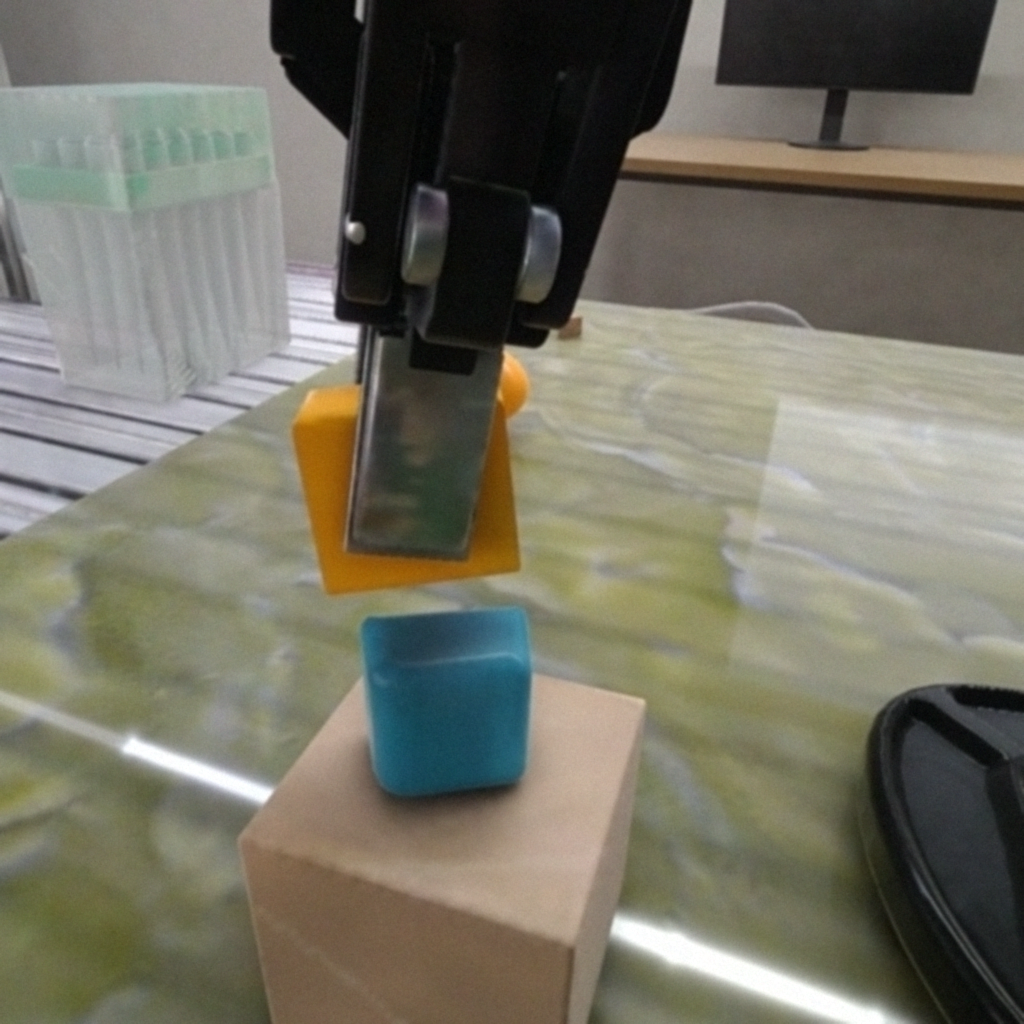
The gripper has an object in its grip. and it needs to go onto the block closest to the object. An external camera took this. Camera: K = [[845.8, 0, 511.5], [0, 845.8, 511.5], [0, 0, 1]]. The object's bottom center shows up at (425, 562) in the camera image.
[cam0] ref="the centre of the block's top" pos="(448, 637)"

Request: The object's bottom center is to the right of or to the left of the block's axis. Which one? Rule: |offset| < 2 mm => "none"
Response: left
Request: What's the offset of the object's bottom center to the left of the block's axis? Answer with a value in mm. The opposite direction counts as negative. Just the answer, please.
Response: 3.8
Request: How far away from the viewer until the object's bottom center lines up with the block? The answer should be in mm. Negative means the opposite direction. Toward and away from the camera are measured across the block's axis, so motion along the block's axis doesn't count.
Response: -7.6
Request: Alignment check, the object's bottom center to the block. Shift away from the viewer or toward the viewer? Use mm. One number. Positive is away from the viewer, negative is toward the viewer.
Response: -7.6
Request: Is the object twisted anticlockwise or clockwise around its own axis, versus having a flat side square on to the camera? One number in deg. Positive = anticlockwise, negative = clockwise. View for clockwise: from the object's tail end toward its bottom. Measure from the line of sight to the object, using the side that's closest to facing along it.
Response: -4
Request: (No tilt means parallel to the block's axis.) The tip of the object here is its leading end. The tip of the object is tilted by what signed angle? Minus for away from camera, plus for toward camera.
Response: +6°
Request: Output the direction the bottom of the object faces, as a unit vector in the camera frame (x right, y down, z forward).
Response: [0.10, 0.91, 0.40]
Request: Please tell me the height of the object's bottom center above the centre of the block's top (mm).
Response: 10.9
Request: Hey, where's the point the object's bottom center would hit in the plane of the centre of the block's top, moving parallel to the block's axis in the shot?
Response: (427, 612)
